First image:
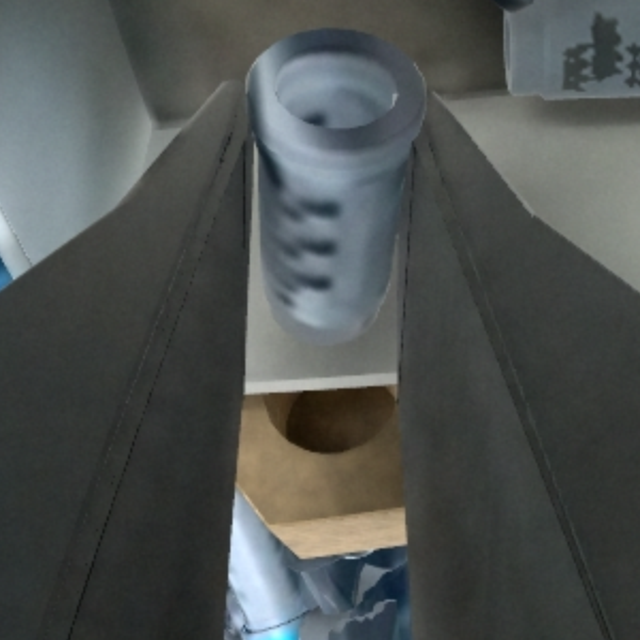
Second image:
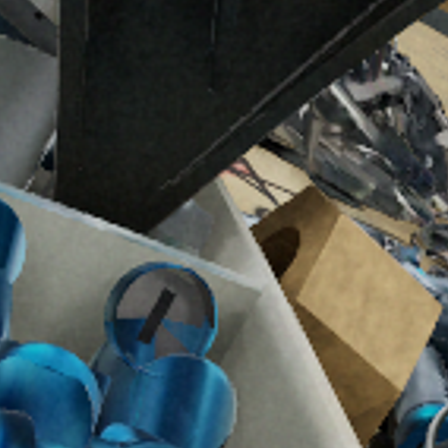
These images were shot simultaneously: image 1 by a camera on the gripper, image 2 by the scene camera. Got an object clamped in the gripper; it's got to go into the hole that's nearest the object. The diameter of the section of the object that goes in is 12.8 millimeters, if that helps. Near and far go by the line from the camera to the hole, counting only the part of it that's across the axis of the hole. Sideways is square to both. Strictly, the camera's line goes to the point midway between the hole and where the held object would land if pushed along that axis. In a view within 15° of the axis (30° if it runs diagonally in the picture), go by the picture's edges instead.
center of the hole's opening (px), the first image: [330, 387]
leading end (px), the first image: [324, 300]
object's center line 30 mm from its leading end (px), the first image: [336, 84]
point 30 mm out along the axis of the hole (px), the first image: [293, 279]
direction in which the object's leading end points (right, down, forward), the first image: [-0.10, 0.70, 0.71]
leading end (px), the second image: [197, 245]
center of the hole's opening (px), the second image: [268, 262]
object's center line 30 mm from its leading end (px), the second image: [40, 159]
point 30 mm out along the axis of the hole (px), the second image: [137, 154]
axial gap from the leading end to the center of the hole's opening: 11.3 mm
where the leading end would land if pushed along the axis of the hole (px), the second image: [244, 284]
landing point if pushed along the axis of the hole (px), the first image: [335, 338]

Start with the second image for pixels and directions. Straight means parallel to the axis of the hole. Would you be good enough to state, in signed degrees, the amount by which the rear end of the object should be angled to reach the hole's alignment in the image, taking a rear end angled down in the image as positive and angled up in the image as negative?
-10°

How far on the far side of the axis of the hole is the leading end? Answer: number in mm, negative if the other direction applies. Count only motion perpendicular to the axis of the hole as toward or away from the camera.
1.9

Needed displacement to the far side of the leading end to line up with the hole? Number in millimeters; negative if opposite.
-1.9

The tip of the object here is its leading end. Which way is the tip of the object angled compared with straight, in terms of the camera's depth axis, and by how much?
Toward the camera, 10°

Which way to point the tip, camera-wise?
Away from the camera.

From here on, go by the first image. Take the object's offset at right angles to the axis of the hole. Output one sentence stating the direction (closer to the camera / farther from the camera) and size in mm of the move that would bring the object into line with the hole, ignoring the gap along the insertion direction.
Move it 5.4 mm closer to the camera.

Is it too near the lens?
No
